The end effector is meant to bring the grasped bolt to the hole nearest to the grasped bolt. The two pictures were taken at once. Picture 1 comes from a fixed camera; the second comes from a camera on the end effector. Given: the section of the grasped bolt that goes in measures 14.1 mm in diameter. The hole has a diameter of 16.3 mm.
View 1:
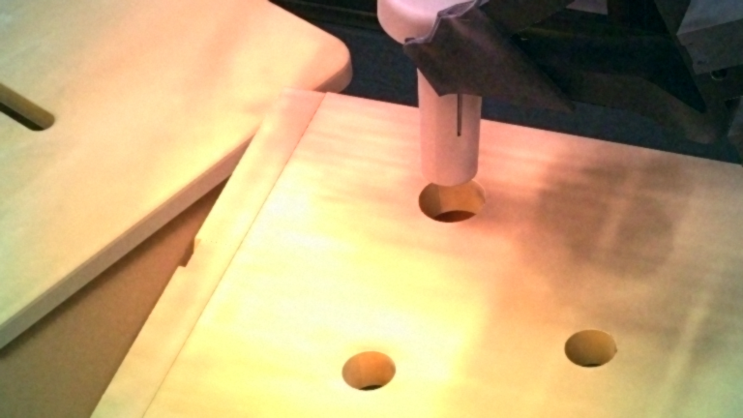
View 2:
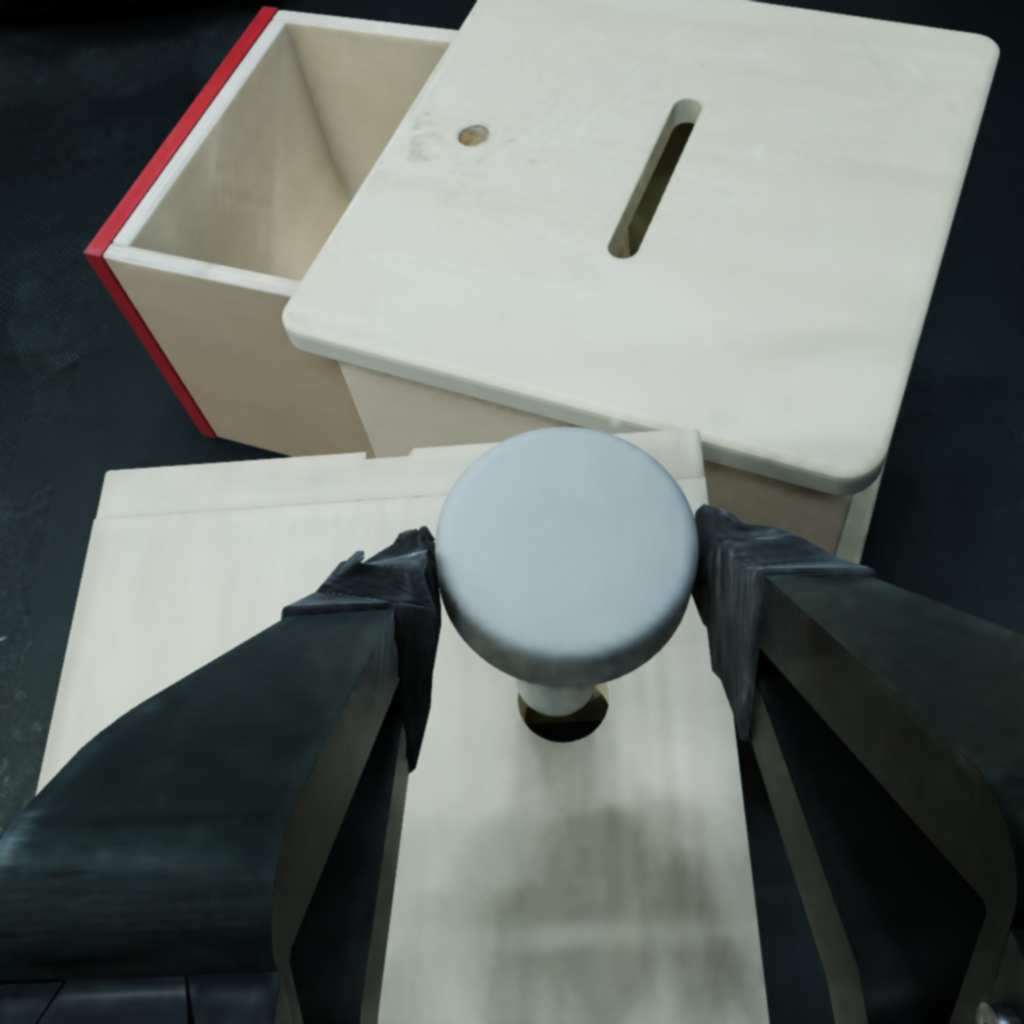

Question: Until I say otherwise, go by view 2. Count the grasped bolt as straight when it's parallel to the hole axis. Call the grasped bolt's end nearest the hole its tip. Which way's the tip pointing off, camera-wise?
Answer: Away from the camera.
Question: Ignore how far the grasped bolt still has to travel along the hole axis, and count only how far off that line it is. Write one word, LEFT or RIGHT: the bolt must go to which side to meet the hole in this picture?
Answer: RIGHT
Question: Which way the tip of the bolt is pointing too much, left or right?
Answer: It points too much to the left.
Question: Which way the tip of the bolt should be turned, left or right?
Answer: It should be turned to the right.
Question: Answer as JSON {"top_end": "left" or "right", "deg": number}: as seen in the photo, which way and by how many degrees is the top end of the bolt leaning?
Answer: {"top_end": "right", "deg": 5}
